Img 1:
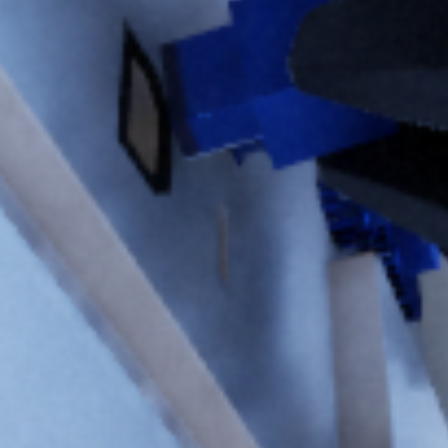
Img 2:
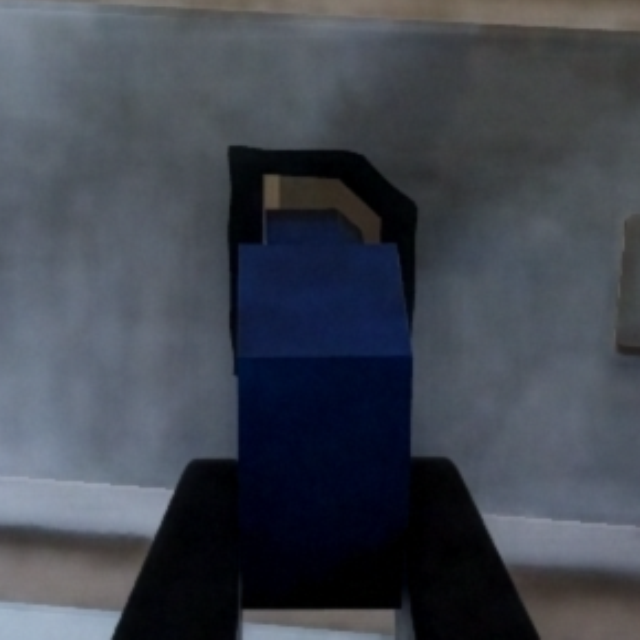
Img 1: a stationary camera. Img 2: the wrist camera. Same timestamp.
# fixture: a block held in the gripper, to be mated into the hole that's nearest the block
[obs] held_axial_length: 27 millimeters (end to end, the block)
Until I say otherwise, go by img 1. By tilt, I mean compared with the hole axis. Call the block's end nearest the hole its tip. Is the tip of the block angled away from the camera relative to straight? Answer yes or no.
no
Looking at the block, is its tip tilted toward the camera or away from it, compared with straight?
toward
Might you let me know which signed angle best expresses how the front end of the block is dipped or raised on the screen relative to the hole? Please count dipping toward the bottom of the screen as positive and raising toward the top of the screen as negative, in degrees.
-2°
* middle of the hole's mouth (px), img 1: (147, 115)
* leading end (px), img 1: (173, 106)
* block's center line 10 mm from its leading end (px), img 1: (247, 83)
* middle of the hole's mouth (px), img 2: (320, 270)
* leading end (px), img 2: (313, 298)
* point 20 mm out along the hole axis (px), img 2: (294, 420)
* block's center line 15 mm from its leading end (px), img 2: (318, 396)
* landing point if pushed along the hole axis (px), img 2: (317, 271)
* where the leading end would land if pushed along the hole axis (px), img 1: (146, 115)
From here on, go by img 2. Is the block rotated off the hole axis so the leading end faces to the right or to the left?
left
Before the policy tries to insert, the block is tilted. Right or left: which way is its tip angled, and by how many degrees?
Left, 6 degrees
